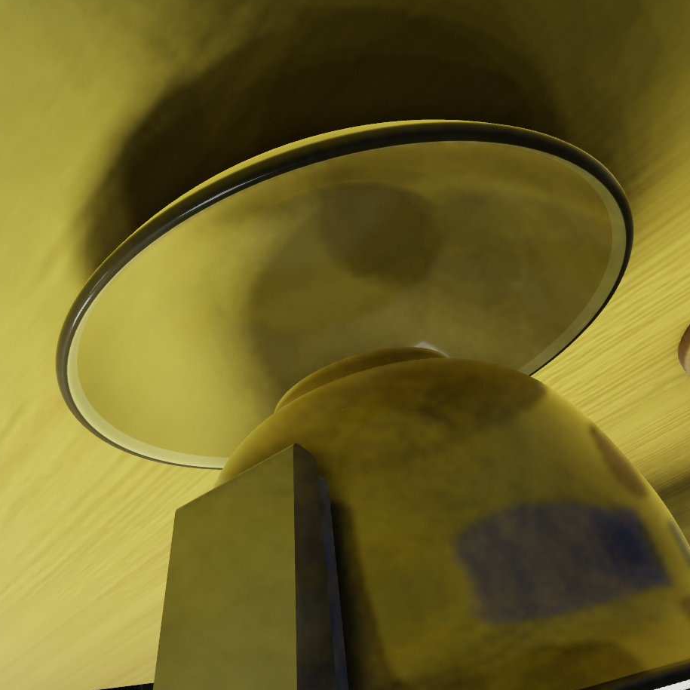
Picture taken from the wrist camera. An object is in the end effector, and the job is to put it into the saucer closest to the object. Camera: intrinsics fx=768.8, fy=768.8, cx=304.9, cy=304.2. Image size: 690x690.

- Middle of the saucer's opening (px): (356, 346)
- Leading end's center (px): (364, 397)
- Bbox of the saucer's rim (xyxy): [75, 145, 623, 464]
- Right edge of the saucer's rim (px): (619, 264)
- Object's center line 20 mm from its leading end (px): (398, 504)
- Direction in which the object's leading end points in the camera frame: [-0.24, -0.81, 0.53]
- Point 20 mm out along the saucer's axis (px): (391, 457)
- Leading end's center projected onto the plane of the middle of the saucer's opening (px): (358, 379)
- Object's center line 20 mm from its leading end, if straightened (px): (397, 504)

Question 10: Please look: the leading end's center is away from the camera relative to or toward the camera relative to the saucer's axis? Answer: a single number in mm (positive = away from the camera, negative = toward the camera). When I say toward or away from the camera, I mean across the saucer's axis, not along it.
+12.2

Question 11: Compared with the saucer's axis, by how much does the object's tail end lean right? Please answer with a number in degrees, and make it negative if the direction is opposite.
+0.4

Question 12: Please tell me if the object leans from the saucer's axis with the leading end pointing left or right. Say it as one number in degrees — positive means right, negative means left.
-0.4
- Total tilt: 0.5°
